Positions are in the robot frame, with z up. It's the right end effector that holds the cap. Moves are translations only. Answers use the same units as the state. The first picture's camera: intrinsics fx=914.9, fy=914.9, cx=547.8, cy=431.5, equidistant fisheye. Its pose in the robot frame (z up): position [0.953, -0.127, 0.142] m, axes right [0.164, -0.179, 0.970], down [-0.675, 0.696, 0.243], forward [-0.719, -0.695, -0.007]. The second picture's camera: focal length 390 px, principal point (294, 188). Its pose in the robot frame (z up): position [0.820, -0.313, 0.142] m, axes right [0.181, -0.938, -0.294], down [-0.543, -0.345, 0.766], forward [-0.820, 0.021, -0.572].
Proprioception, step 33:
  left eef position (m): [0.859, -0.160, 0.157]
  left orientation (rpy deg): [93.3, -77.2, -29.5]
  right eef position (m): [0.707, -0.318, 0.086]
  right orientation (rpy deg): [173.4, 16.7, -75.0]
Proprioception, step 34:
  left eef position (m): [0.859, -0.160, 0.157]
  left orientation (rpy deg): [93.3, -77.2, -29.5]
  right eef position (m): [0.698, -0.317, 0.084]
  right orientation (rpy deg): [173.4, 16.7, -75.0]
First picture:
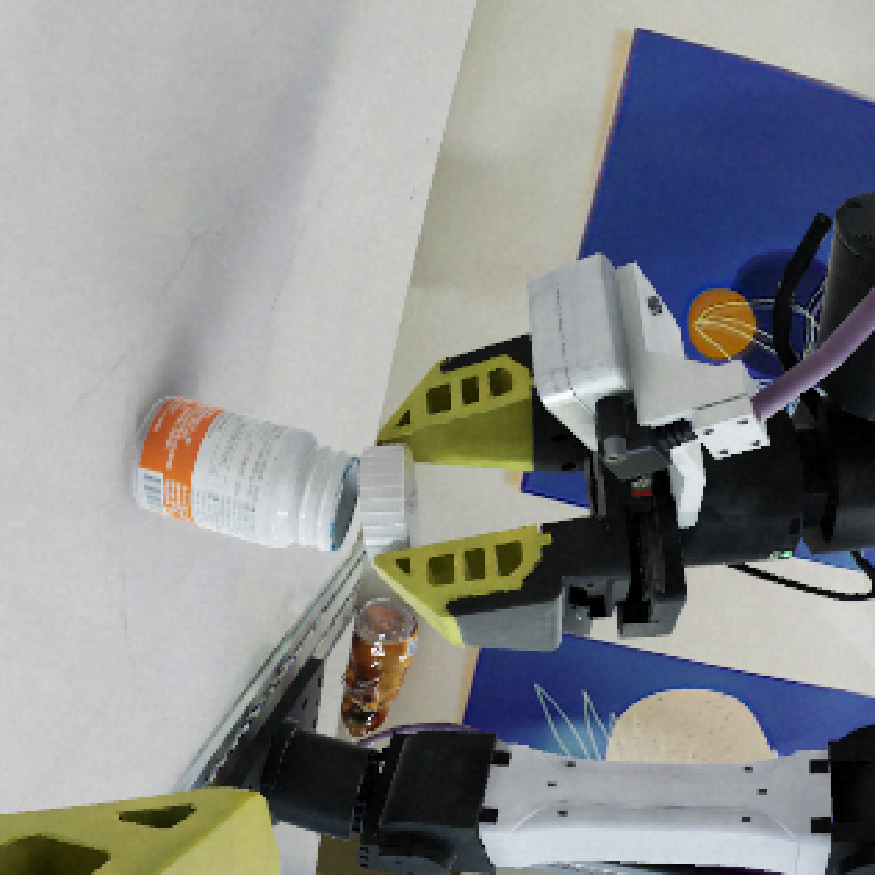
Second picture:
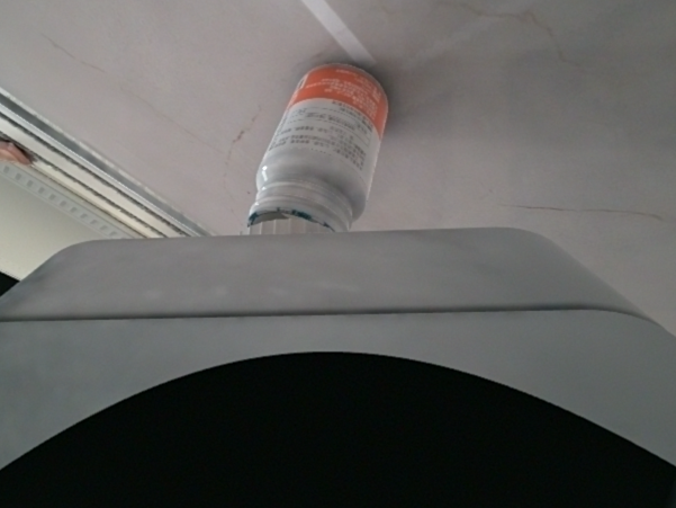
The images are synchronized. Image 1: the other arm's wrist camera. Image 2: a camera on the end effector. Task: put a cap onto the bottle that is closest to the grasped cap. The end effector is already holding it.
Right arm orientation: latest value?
[173.4, 16.7, -75.0]
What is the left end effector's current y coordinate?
-0.160 m
